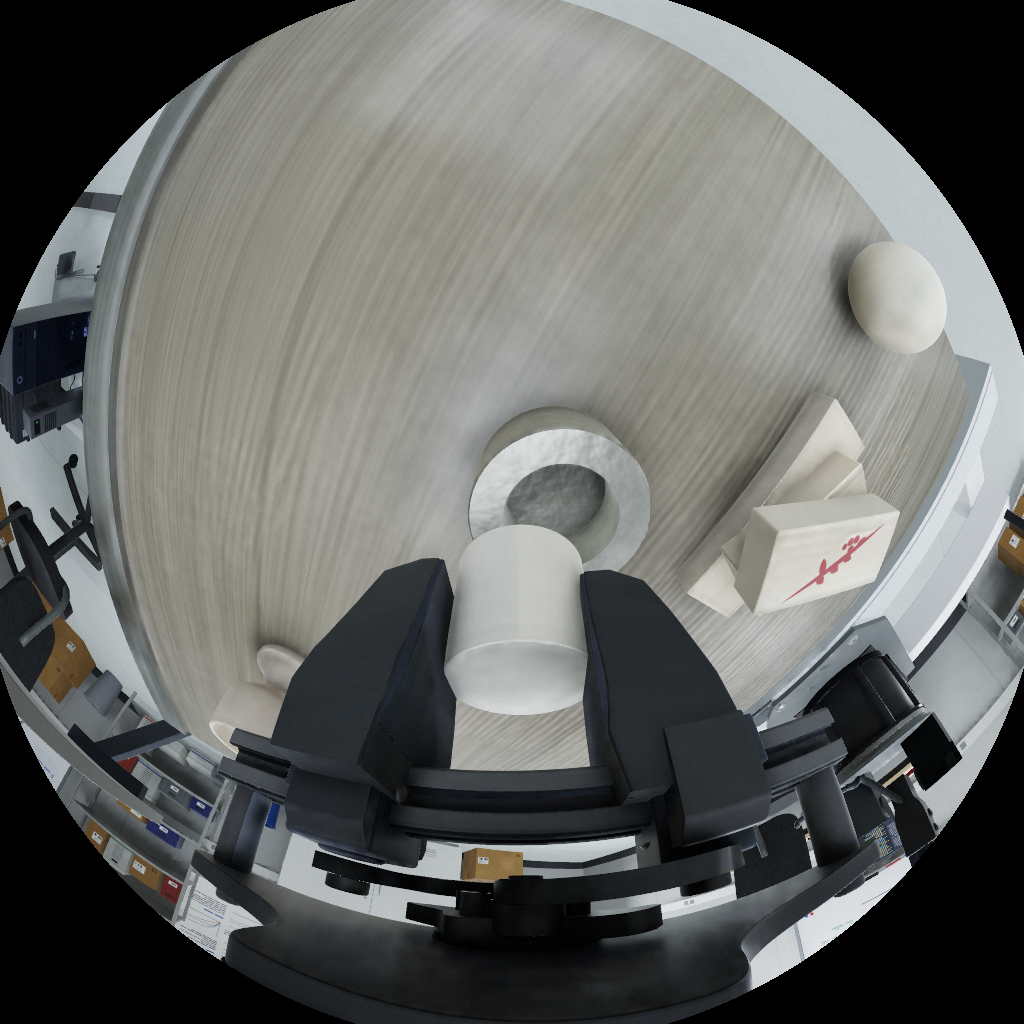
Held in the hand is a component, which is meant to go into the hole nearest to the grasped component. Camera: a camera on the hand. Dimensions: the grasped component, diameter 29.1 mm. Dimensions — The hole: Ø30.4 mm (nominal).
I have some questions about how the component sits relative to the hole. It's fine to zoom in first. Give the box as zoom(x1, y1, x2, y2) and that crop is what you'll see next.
zoom(370, 370, 720, 720)
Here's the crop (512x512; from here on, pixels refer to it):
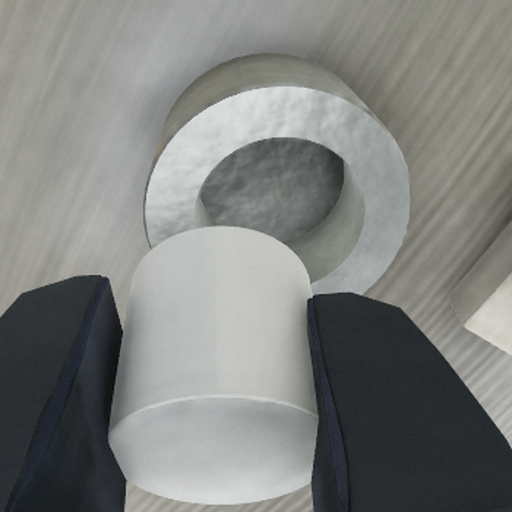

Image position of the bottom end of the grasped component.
(220, 296)

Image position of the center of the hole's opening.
(280, 219)

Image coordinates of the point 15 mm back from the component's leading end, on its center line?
(221, 370)

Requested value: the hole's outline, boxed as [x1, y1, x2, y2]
[194, 137, 365, 290]

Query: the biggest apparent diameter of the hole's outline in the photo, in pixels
172

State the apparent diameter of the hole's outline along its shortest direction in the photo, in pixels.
151

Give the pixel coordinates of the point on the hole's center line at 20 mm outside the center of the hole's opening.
(294, 284)

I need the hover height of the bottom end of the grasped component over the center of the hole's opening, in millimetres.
12

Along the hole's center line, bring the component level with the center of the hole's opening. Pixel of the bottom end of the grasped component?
(220, 256)

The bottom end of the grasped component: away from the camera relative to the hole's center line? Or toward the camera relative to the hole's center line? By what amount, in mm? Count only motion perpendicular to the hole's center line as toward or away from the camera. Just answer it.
6 mm away

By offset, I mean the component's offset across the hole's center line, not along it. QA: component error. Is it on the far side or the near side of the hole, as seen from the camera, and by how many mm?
Far side, 6 mm

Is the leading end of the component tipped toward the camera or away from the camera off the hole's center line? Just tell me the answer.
Toward

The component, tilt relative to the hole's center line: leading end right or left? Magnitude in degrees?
1° right
